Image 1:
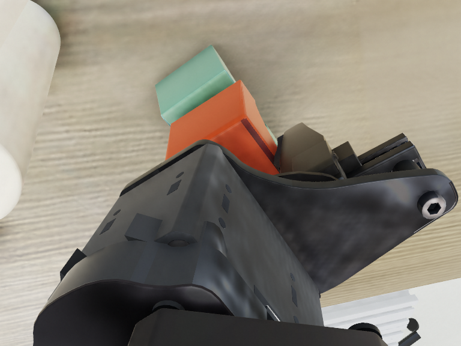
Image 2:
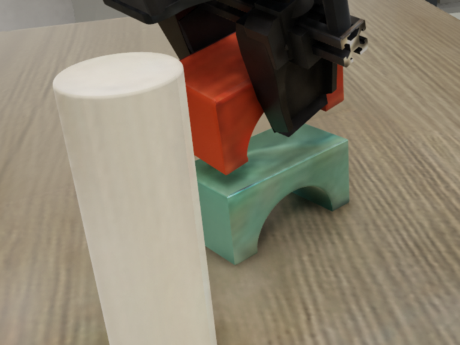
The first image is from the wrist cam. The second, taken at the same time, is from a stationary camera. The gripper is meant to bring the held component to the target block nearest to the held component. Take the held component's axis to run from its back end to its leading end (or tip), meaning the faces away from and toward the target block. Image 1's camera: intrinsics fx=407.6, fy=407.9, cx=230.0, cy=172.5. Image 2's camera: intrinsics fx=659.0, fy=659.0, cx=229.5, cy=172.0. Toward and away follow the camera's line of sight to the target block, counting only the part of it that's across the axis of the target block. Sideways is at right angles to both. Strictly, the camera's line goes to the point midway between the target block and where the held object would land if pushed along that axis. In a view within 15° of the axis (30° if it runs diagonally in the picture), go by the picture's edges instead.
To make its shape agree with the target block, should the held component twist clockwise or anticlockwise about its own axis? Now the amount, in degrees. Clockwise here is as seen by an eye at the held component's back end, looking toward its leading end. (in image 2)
1.7° clockwise
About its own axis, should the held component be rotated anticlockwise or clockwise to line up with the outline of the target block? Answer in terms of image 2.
clockwise
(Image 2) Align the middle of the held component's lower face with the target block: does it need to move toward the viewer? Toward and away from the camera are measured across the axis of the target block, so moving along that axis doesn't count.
yes
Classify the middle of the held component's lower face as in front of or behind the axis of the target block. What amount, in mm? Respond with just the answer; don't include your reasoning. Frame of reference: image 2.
3.2 mm behind
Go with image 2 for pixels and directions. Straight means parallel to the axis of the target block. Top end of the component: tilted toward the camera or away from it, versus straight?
Toward
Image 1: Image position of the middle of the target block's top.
(233, 144)
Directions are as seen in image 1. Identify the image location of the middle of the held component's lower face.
(248, 158)
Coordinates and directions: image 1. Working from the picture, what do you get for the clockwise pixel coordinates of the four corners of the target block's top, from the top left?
(159, 116), (226, 68), (294, 168), (238, 203)
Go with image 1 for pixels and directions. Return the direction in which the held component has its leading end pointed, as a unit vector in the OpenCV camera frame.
[-0.04, -0.57, 0.82]
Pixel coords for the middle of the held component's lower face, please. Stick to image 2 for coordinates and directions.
(258, 119)
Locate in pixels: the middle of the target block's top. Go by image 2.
(264, 153)
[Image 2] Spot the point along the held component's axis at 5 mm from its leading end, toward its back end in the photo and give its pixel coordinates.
(257, 108)
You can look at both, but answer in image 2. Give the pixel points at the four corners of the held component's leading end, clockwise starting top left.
(169, 140), (285, 73), (344, 100), (226, 176)
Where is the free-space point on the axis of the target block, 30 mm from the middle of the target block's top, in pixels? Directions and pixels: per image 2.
(259, 76)
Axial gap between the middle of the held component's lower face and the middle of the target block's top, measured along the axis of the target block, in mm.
12.1 mm
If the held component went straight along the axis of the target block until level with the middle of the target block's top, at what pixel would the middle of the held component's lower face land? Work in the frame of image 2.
(260, 149)
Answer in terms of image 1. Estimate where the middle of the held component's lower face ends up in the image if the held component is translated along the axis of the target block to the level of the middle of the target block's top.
(240, 142)
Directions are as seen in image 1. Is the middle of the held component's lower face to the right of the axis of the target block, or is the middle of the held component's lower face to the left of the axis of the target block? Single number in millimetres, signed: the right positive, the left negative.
3.4
